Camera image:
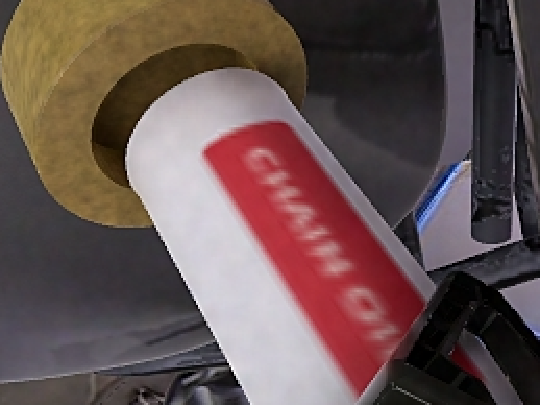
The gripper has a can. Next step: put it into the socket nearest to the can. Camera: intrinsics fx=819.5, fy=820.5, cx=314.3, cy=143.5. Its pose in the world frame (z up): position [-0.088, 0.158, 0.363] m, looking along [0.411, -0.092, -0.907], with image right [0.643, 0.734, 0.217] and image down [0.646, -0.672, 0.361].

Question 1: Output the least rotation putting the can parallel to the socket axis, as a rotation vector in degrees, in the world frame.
[0, 0, 0]
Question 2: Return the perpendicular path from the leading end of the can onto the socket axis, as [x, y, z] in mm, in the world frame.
[-8.8, -1.4, 4.5]
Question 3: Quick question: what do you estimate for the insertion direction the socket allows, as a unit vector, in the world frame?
[-0.46, 0.00, -0.89]
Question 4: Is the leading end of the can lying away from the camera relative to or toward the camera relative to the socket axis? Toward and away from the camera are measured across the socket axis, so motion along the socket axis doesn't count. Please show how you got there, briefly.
Leading end at (210, 140), socket at (181, 121)
Gap along the axis ≈ 3.5 mm
Pushed straight in, it lands at (205, 132)
Its miss has a component of 22.1 px away from the camera
Scale that way ≈ 2.41 px/mm
Offset = 22.1 / 2.41 = 9.2 mm
Final answer: away
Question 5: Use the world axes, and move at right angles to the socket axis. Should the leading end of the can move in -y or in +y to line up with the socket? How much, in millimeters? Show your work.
Move right ≈ -3.9 mm, along [0.23, 0.97, -0.12]
Move away from the camera ≈ -9.2 mm, along [0.86, -0.26, -0.44]
y: -3.9 × 0.97 + -9.2 × -0.26 = -1.4 mm
Final answer: 1.4 mm -y
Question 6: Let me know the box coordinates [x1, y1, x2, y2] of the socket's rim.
[91, 43, 264, 191]
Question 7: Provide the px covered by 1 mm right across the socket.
3.5
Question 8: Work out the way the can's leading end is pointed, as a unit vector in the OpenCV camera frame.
[-0.49, -0.62, 0.61]
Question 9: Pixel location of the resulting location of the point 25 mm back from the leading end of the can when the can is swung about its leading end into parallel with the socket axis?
(247, 196)
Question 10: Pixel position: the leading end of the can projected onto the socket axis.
(186, 128)
